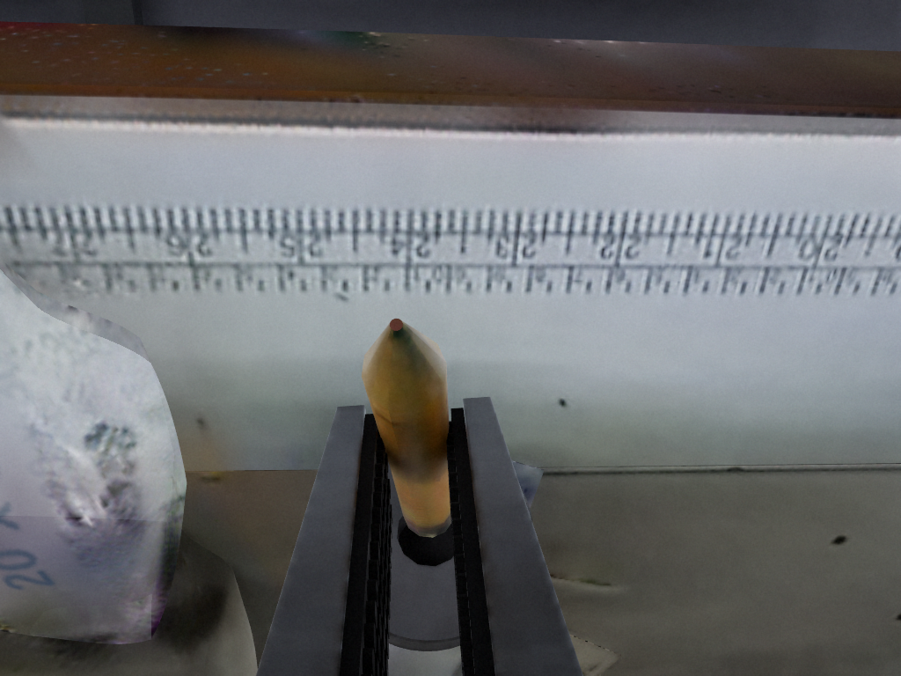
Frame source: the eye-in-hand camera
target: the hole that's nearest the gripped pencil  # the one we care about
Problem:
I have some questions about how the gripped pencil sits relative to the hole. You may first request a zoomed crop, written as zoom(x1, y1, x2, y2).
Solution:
zoom(340, 420, 520, 600)
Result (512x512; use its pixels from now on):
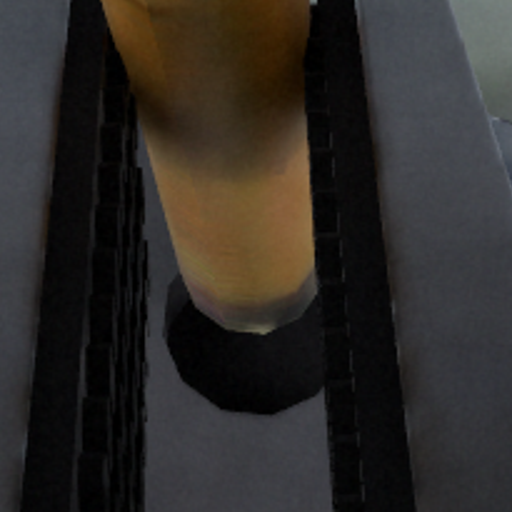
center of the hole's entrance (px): [256, 320]
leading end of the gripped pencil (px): [253, 262]
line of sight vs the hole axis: 12 degrees

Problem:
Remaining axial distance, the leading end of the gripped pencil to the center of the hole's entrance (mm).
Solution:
Can't tell exactly from nearly end-on: roughly 0 to 18 mm. A look from the side would help.
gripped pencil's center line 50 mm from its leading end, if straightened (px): [274, 75]

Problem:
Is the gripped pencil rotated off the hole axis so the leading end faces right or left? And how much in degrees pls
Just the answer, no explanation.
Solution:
right, 3 degrees

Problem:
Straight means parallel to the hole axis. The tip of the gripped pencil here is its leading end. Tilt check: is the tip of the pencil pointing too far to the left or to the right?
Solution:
right

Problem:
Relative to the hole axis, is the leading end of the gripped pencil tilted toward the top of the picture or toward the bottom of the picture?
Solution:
up

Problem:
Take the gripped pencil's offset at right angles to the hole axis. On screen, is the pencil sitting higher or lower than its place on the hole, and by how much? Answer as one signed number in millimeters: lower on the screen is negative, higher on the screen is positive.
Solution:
+2.4 mm
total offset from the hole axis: 2.5 mm
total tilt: 5 degrees
